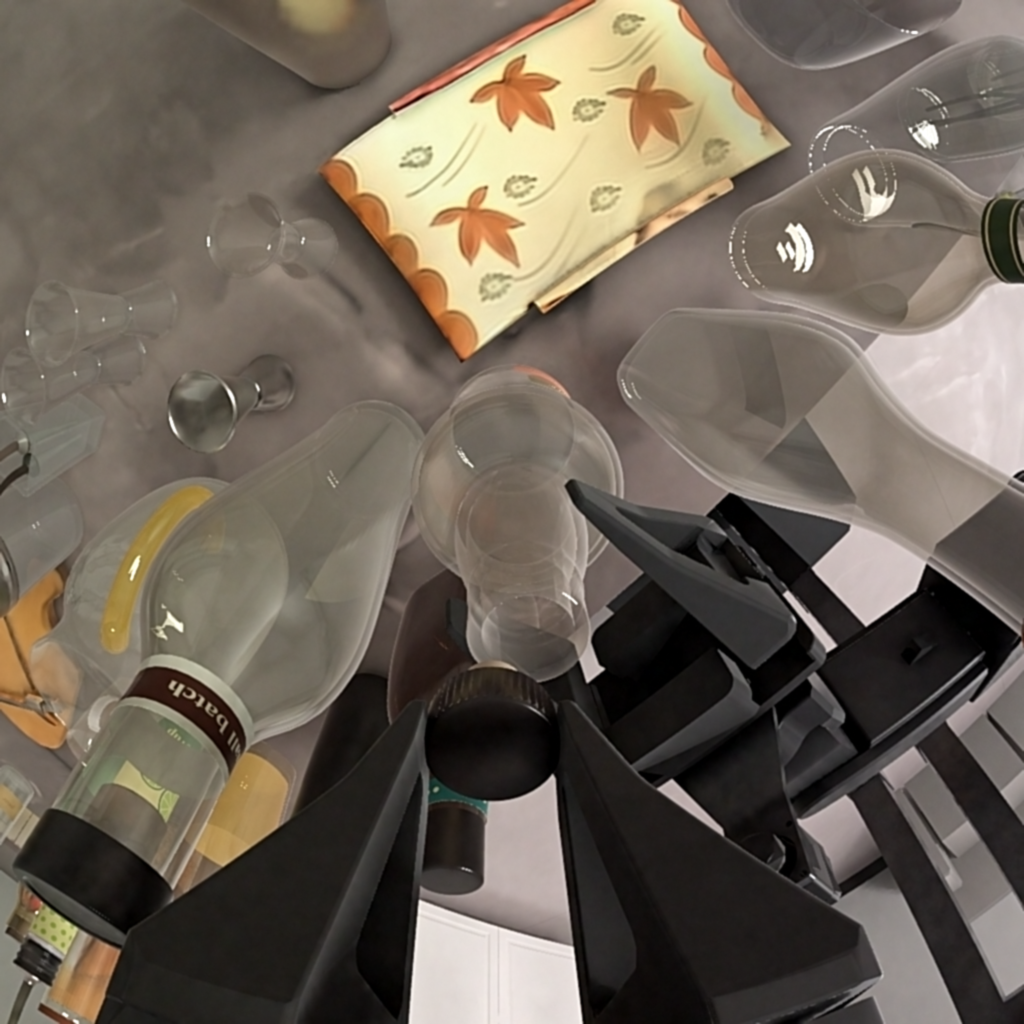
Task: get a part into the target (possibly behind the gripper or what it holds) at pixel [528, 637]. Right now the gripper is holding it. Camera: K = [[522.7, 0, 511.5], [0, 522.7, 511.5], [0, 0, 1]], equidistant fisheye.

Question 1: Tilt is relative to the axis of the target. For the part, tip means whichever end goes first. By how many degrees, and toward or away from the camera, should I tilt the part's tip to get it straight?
11 degrees, toward the camera.
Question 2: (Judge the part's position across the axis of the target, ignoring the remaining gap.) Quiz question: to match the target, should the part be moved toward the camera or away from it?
Toward it
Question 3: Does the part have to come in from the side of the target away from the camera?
Yes
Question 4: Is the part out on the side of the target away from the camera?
Yes
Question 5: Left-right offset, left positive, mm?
9 mm
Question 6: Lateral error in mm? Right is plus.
-9 mm
